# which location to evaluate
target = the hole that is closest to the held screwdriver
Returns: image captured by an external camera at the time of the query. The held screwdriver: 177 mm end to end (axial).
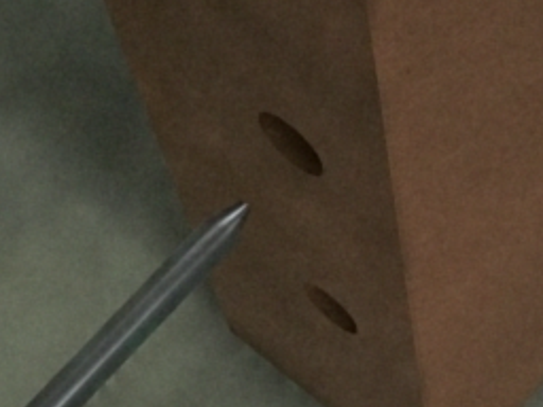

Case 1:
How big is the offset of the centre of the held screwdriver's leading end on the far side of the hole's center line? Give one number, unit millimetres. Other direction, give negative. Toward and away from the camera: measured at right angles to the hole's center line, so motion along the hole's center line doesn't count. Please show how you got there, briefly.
Leading end at [245, 205], hole at [290, 144]
Gap along the axis ≈ 7.6 mm
Pushed straight in, it lands at [293, 157]
Its miss has a component of 7.6 px away from the camera
Scale that way ≈ 2.83 px/mm
Offset = 7.6 / 2.83 = 2.7 mm
So: 2.7
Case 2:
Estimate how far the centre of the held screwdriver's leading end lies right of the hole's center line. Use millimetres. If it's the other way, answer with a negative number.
1.2
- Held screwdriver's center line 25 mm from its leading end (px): [88, 372]
